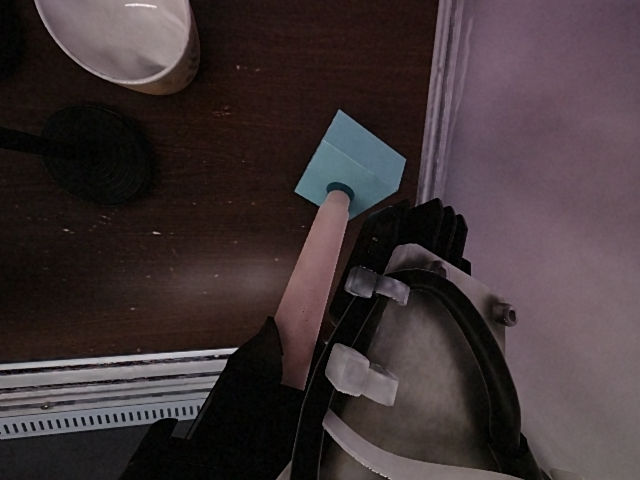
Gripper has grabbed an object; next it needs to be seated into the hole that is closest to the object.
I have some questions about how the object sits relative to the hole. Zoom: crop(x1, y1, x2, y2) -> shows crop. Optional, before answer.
crop(280, 160, 410, 290)
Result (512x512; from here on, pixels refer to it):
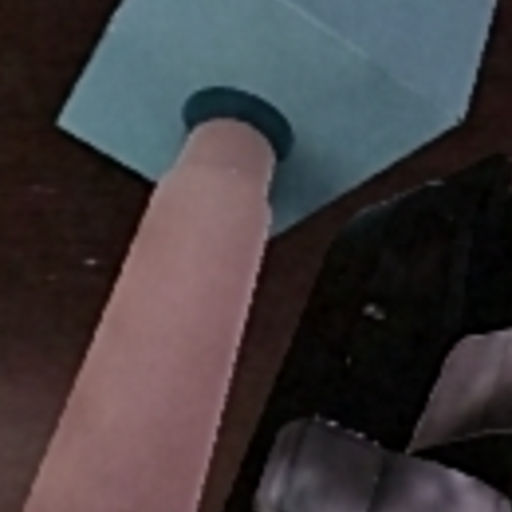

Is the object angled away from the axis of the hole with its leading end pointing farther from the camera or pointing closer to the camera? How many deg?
farther, 10 degrees

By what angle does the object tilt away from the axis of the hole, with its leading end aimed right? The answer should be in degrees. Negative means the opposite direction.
-3
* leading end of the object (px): [230, 151]
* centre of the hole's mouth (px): [237, 129]
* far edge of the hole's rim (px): [224, 160]
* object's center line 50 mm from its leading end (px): [182, 297]
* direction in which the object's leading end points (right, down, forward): [0.28, -0.81, 0.51]
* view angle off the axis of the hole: 54 degrees
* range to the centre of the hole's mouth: 21.3 cm
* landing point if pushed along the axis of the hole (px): [236, 137]
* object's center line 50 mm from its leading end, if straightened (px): [166, 308]
